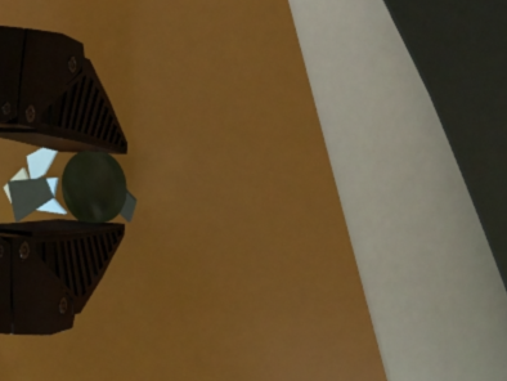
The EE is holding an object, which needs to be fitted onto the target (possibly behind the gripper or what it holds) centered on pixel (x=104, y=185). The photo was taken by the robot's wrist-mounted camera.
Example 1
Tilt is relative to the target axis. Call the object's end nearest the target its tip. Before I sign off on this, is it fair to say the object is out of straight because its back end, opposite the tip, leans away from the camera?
Yes

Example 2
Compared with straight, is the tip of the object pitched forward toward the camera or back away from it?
The tip is pitched forward toward the camera.
